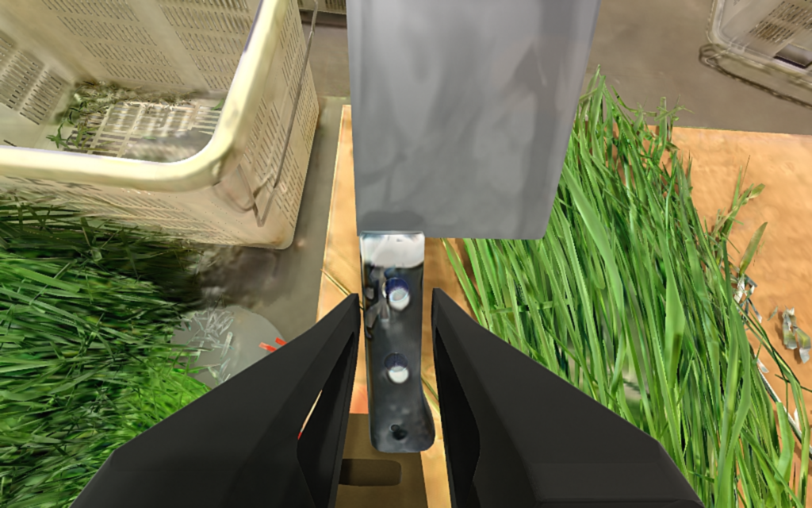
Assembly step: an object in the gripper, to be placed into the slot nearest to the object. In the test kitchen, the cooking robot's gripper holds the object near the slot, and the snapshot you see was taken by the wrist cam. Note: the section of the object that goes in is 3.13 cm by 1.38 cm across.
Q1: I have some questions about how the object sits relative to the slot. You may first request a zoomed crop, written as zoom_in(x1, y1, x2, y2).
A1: zoom_in(260, 198, 570, 508)
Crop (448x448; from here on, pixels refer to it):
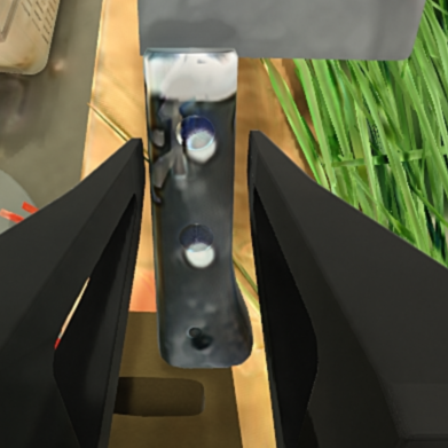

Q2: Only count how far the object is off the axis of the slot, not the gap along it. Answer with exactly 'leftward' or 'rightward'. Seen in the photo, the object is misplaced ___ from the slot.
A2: rightward

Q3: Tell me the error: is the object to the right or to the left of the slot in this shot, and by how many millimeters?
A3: To the right, 13.1 millimeters

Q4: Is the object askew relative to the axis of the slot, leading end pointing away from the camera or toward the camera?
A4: away

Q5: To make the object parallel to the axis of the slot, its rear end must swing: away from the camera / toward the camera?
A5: away

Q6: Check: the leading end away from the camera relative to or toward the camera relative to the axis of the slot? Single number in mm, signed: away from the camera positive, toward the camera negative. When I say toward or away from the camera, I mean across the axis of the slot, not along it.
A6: -0.6

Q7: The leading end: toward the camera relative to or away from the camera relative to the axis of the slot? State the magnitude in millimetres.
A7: 0.6 mm toward
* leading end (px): (198, 357)
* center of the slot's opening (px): (155, 396)
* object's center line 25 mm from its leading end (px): (206, 297)
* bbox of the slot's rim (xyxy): [103, 376, 204, 416]
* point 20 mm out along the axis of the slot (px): (159, 338)
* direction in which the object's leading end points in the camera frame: [-0.10, 0.94, 0.33]
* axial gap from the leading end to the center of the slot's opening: 15.1 mm
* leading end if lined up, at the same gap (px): (158, 353)
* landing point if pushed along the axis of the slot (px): (195, 400)
